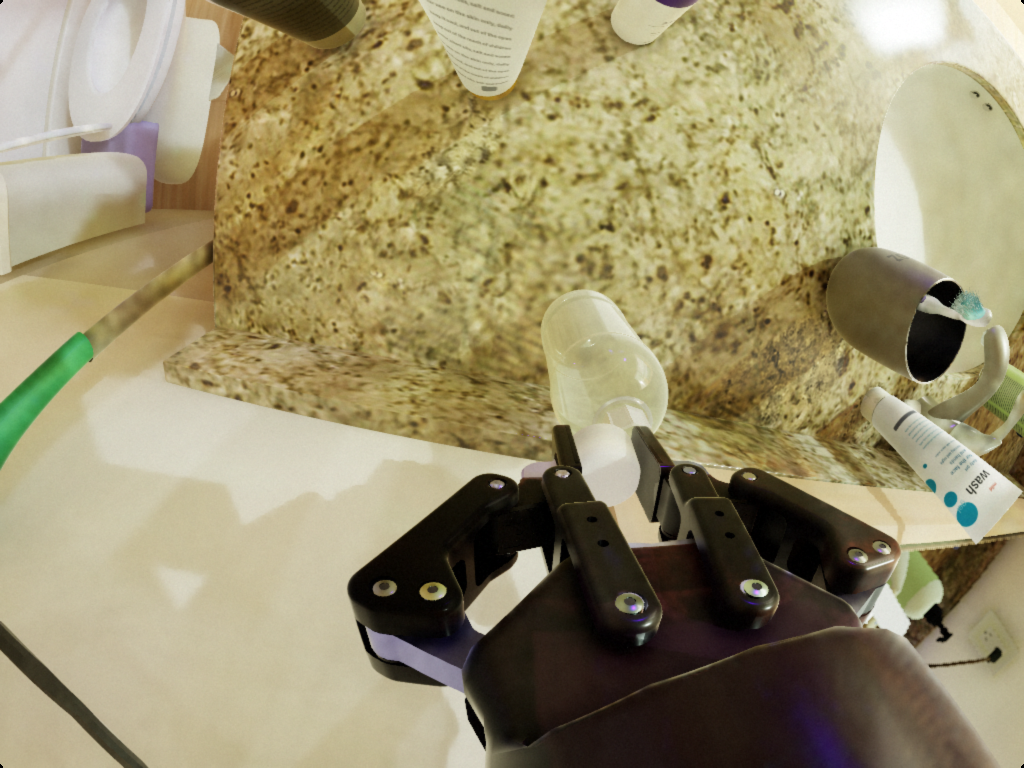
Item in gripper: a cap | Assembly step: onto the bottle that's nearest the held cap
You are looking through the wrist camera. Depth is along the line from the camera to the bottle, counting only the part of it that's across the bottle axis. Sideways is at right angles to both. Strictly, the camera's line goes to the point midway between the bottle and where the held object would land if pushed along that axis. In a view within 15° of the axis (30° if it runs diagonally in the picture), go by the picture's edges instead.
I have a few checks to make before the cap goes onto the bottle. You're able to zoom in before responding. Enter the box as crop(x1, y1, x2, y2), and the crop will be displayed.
crop(480, 370, 680, 570)
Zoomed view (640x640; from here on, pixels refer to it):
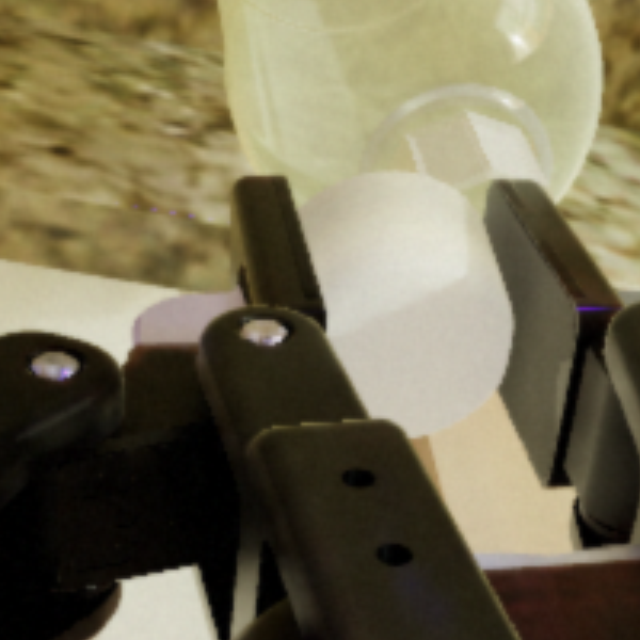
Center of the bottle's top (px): (483, 244)
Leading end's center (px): (380, 265)
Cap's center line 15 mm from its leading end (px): (397, 339)
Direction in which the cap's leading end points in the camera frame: [0.03, -0.44, 0.90]
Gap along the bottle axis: 4 mm
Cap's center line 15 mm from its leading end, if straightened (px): (400, 338)
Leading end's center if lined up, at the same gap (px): (491, 264)
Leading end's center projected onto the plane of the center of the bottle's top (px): (374, 245)

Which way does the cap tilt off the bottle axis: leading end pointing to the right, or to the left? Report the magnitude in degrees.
Right, 1°

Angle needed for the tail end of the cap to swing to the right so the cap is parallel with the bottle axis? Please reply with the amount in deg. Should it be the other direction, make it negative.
1

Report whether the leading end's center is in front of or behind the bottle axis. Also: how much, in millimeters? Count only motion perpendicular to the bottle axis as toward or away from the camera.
In front, 6 mm

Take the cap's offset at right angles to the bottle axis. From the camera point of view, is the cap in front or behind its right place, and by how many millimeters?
In front, 6 mm
